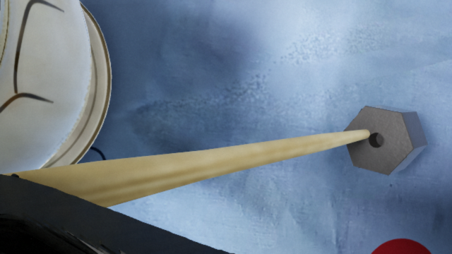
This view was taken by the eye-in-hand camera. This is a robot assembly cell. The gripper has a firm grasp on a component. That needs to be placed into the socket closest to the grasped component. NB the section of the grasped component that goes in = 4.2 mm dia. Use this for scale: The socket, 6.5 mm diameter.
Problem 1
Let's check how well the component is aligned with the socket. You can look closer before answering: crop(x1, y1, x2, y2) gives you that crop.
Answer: crop(300, 80, 400, 180)
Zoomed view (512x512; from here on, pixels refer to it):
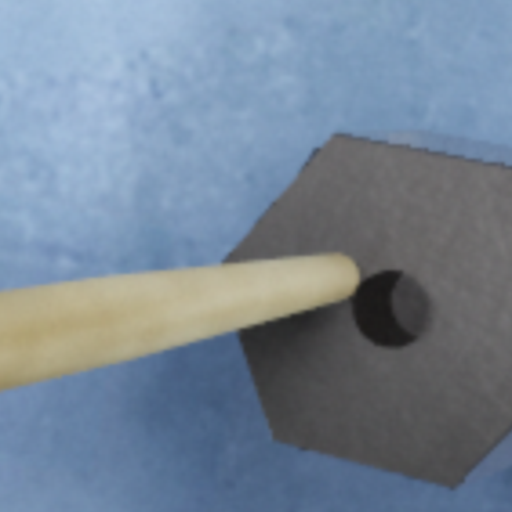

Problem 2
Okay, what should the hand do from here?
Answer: Move the component 3.5 mm toward the bottom of the picture and 3.4 mm nearer to the camera. Then guide it straight in.

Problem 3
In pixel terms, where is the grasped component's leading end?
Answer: [340, 276]

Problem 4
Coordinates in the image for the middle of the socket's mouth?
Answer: [391, 309]

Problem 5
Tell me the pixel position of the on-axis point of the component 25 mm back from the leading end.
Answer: [241, 294]

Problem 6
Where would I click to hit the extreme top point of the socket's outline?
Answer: [383, 270]

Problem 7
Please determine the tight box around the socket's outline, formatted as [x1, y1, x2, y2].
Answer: [352, 270, 430, 348]

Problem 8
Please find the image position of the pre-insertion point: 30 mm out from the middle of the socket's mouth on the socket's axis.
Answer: [261, 335]

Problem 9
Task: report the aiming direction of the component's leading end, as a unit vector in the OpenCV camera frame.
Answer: [0.54, -0.05, 0.84]

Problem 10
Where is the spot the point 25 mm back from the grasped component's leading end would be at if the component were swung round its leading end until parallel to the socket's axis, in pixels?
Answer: [230, 293]

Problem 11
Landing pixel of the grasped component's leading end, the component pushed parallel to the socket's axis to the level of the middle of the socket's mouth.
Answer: [343, 275]
